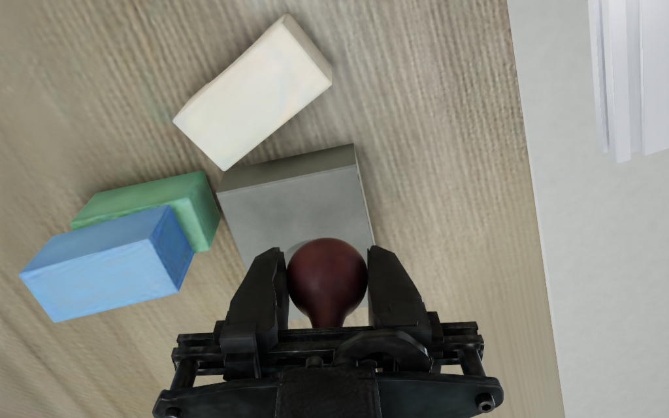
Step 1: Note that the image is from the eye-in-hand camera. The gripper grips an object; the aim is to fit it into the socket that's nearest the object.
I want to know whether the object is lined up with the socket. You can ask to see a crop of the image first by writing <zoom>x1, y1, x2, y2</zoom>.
<zoom>170, 50, 520, 400</zoom>
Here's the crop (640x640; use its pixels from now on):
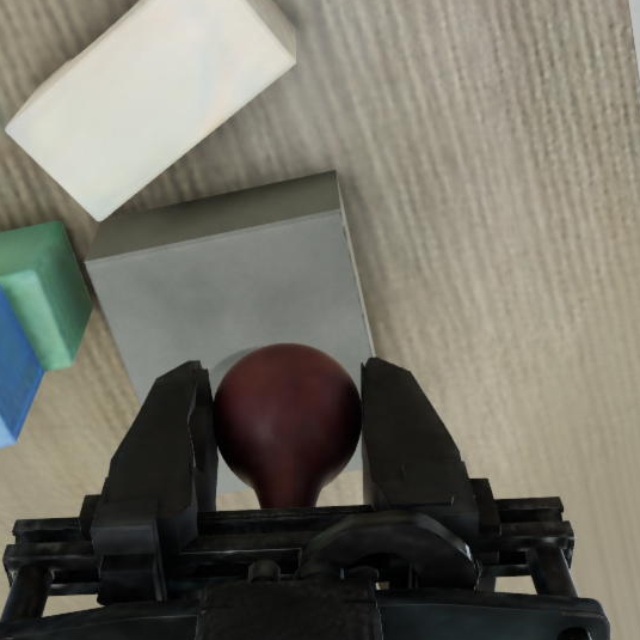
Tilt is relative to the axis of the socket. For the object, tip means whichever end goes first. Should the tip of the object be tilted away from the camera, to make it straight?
Yes
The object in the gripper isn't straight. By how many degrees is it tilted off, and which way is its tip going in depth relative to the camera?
7°, tip toward the camera
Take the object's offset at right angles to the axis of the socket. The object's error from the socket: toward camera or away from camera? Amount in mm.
Toward camera, 26 mm.
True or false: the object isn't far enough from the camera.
True
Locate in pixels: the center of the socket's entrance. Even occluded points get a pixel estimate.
(269, 405)
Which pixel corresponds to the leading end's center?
(287, 389)
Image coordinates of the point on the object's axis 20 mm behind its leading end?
(287, 454)
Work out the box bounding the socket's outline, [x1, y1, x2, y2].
[197, 345, 341, 461]
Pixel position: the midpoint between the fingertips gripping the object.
(287, 404)
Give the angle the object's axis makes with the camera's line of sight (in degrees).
43
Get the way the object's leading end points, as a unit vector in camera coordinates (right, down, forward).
[-0.02, -0.59, 0.81]
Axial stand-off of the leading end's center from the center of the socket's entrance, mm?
28 mm
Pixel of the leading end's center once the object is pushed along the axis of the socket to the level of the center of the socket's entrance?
(286, 324)
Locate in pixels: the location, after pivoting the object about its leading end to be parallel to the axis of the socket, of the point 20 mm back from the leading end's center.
(287, 446)
